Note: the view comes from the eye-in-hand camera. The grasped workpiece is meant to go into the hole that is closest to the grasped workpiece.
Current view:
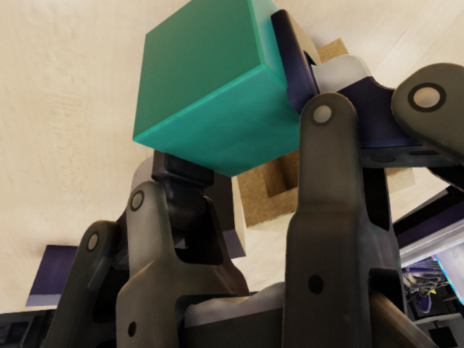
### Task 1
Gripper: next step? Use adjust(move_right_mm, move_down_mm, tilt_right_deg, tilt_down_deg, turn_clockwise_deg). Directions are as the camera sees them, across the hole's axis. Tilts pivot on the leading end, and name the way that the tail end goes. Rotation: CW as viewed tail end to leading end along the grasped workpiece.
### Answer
adjust(0.8, 1.9, 5, 3, -3)

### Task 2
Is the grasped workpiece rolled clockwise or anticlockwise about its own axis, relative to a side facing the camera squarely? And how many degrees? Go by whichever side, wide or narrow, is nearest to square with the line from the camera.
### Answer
32° clockwise
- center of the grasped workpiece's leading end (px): x=269, y=107
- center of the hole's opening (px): x=298, y=133
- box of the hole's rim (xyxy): [247, 74, 365, 198]
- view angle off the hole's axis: 28°
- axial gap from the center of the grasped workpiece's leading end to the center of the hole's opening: 29 mm
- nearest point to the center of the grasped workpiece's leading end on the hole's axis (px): x=271, y=111
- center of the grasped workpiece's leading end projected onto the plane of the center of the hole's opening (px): x=296, y=130
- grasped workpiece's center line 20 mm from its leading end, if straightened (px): x=244, y=86
